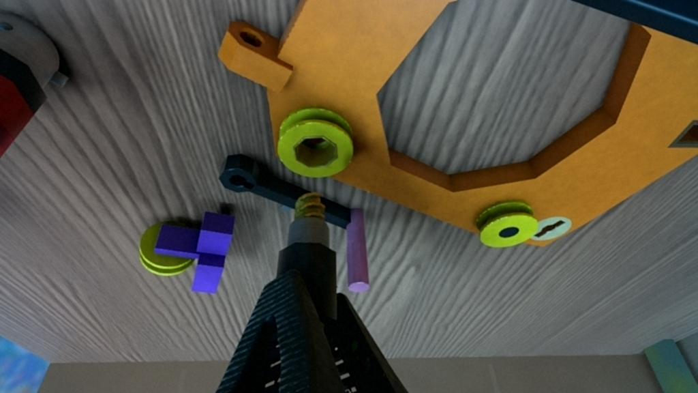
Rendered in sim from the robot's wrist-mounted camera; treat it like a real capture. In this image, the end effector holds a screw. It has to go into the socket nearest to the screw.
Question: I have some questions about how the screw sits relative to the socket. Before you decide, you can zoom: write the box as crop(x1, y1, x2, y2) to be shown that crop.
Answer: crop(200, 80, 430, 310)
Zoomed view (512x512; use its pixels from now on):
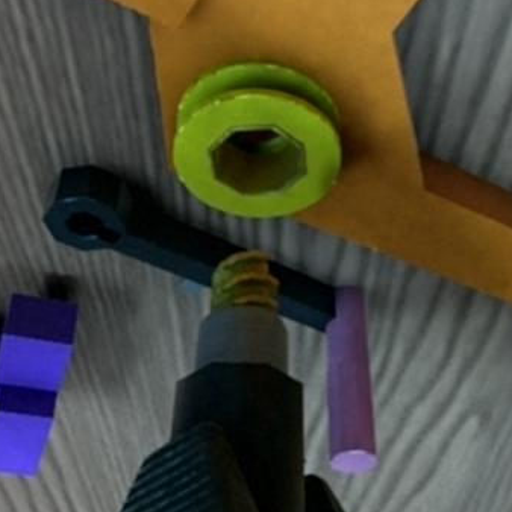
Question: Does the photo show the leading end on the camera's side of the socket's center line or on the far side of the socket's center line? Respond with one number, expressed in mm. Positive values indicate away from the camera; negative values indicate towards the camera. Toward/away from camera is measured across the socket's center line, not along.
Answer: 2.8
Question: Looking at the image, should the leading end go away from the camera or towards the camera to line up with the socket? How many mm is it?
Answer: 2.8 mm towards
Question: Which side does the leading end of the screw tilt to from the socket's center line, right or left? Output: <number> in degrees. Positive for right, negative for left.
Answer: 0
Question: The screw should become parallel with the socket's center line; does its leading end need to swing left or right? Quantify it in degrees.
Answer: 0°
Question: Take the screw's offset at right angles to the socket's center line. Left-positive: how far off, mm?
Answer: 1.6 mm
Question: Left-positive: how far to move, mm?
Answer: -1.6 mm
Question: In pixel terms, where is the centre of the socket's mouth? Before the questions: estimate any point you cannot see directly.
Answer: (257, 163)
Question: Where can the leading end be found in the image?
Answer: (246, 265)
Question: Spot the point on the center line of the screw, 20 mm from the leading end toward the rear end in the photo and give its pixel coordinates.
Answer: (242, 355)
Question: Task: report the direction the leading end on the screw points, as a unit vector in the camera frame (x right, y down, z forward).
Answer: [-0.03, -0.77, 0.64]
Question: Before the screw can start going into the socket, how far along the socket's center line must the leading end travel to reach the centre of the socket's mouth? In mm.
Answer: 24.4 mm
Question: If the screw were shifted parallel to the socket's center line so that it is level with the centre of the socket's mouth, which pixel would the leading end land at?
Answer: (249, 172)
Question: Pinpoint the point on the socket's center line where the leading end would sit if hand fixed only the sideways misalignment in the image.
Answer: (255, 256)
